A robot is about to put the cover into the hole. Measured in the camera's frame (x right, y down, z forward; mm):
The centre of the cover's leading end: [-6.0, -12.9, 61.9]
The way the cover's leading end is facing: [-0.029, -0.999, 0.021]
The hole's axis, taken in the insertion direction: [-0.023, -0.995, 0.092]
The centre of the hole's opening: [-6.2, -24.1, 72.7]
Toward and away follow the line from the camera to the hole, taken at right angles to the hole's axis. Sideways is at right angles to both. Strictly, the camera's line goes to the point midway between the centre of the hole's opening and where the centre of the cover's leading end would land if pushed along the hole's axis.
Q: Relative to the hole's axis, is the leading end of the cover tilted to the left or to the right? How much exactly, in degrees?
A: Left, 1 deg

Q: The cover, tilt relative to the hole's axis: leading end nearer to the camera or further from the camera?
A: Nearer

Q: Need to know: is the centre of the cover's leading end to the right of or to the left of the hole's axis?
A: Left

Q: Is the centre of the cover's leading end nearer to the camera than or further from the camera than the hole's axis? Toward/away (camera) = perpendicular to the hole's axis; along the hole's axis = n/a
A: Nearer
